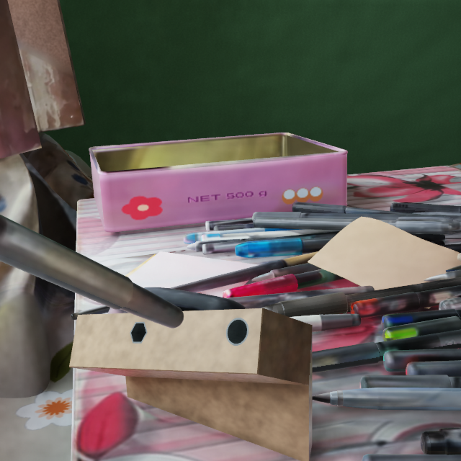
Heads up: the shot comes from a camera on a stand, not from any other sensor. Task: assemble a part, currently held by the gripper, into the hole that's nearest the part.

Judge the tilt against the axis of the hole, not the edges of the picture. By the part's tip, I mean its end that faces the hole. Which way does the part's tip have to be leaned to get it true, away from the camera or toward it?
Toward

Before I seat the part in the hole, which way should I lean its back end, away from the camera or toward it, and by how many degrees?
Away from the camera, by 3 degrees.

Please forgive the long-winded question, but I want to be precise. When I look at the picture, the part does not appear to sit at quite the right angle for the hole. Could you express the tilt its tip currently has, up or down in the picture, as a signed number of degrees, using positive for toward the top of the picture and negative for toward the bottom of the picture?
-6°

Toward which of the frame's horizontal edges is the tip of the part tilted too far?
Toward the bottom edge

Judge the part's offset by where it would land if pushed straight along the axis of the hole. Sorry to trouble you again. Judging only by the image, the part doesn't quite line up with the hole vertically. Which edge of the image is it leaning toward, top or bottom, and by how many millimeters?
Bottom, 1.2 mm

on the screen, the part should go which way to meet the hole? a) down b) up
b

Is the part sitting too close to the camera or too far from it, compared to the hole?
Too far

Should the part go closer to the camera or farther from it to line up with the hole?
Closer
